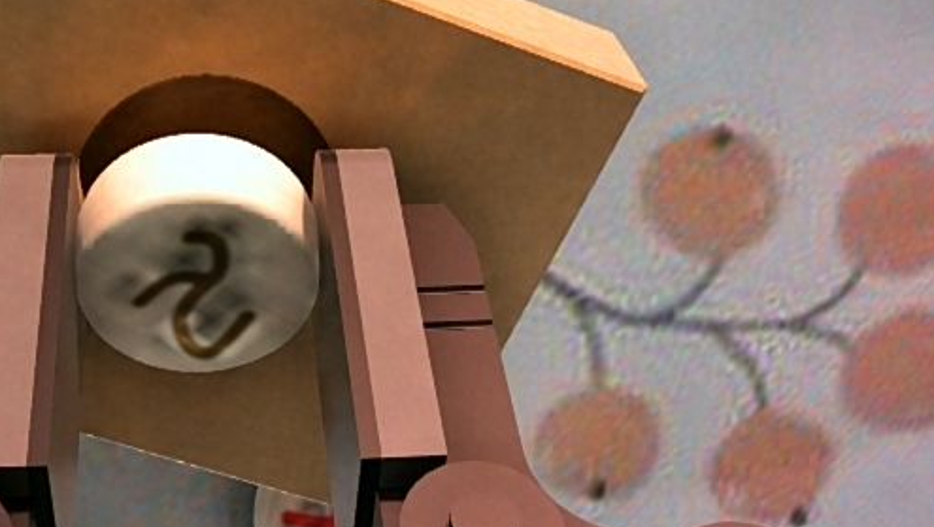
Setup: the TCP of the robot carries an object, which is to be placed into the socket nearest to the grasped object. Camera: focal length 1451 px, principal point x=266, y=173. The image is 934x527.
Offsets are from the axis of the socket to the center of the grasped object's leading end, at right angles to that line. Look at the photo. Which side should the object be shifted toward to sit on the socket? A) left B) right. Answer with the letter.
B
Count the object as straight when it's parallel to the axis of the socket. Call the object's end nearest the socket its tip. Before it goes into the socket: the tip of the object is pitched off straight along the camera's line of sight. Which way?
Toward the lens
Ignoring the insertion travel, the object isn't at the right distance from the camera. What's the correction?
Bring it closer to the camera.
